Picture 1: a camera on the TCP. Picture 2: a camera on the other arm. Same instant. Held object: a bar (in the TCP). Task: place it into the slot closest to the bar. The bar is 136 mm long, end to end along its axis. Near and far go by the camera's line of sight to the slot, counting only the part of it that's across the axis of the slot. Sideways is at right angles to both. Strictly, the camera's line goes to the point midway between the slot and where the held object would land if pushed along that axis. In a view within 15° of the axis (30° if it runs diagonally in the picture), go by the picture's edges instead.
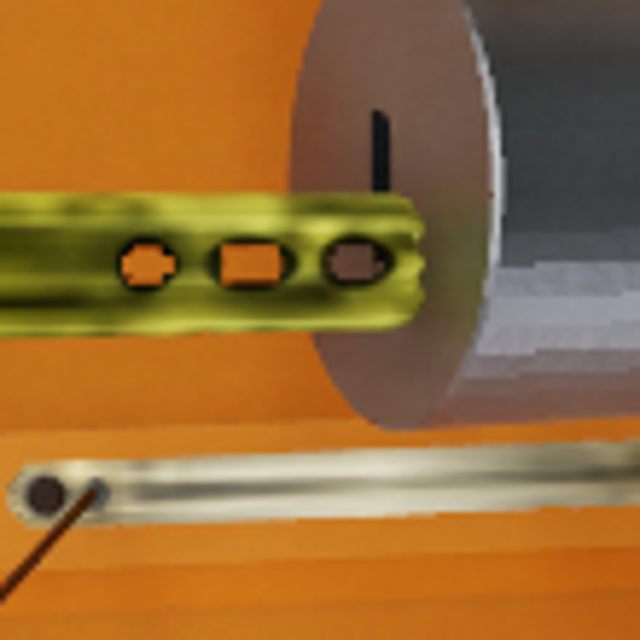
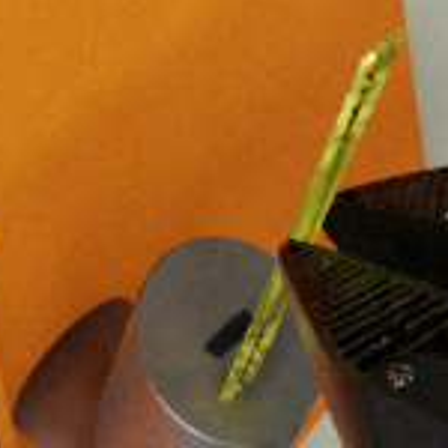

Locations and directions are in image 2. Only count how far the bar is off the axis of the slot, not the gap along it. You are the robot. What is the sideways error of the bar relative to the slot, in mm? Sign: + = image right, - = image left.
+7.3 mm

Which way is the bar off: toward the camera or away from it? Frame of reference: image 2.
Toward the camera, 10.7 mm.
